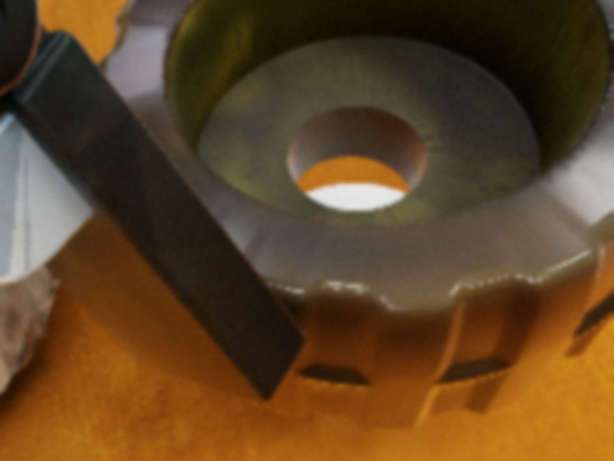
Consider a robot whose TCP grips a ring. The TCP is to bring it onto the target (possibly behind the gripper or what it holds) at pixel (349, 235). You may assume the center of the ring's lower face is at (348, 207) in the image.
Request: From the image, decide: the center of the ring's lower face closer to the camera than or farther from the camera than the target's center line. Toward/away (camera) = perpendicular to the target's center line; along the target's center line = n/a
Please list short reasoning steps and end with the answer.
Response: Lower end at (348, 207), target at (349, 235)
Gap along the axis ≈ 18.0 mm
Pushed straight on, it lands at (350, 272)
Its miss has a component of 36.8 px closer to the camera
Scale that way ≈ 5.55 px/mm
Offset = 36.8 / 5.55 = 6.6 mm
=> closer
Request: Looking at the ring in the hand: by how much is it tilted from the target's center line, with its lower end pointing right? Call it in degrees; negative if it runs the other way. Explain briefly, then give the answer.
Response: Lower end at (348, 207)
30 mm back along its center line: (365, 62)
If it were straight, that would be at (343, 52)
The difference has a component of 21.8 px right
At about 10.57 px/mm, that's 21.8 / 10.57 = 2.1 mm
Its upper end leans asin(2.1 / 30) = 4° that way, so its lower end points left
=> -4
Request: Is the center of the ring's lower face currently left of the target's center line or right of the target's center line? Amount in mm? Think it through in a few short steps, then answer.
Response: Lower end at (348, 207), target at (349, 235)
Gap along the axis ≈ 18.0 mm
Pushed straight on, it lands at (350, 272)
Its miss has a component of 0.1 px right
Scale that way ≈ 7.11 px/mm
Offset = 0.1 / 7.11 = 0.0 mm
=> 0.0 mm
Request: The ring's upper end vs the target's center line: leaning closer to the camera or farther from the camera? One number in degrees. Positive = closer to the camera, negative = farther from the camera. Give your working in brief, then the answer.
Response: If it were straight, the ring would be seen about 33° from end-on
It's seen about 30° from end-on
Its upper end leans 33 - 30 = 3° closer to the camera, so its lower end points farther from the camera
=> 3
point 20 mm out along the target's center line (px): (347, 159)
